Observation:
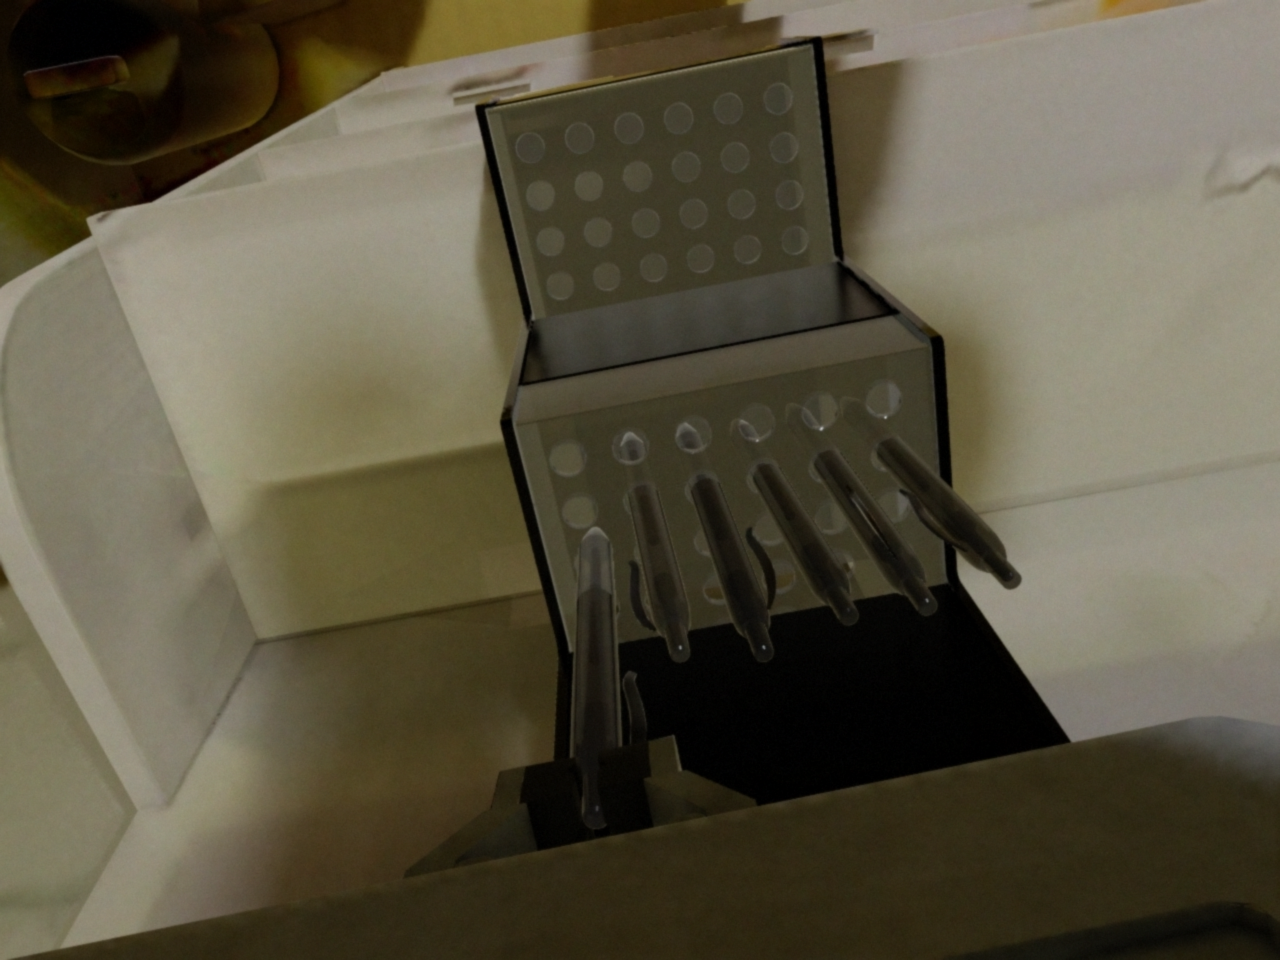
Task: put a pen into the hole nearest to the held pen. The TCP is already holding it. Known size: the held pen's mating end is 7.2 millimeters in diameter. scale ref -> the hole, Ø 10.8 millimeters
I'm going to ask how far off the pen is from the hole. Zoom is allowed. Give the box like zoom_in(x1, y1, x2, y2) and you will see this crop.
zoom_in(510, 470, 640, 600)
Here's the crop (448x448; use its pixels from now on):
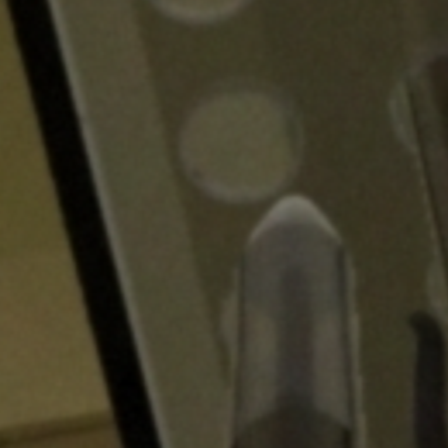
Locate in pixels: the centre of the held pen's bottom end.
[294, 211]
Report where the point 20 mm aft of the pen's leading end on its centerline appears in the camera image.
[294, 294]
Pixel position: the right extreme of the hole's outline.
[300, 147]
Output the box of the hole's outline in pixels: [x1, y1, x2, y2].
[184, 96, 299, 198]
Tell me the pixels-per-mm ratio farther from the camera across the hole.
9.4
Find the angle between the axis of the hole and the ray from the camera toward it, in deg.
27
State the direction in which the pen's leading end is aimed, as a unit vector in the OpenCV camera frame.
[-0.04, -0.31, 0.95]
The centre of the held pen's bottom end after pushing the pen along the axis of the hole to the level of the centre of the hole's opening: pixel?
[293, 144]
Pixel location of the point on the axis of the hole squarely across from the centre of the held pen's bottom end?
[241, 214]
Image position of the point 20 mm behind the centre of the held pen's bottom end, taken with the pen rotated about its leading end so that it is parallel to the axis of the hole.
[296, 320]
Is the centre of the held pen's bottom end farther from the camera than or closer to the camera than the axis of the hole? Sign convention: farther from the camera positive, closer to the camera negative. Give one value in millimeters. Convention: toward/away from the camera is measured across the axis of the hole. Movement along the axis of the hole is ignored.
-0.3
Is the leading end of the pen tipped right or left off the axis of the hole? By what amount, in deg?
0 deg
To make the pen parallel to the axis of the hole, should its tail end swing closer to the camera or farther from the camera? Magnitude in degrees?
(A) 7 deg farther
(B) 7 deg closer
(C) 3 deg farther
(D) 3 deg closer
A
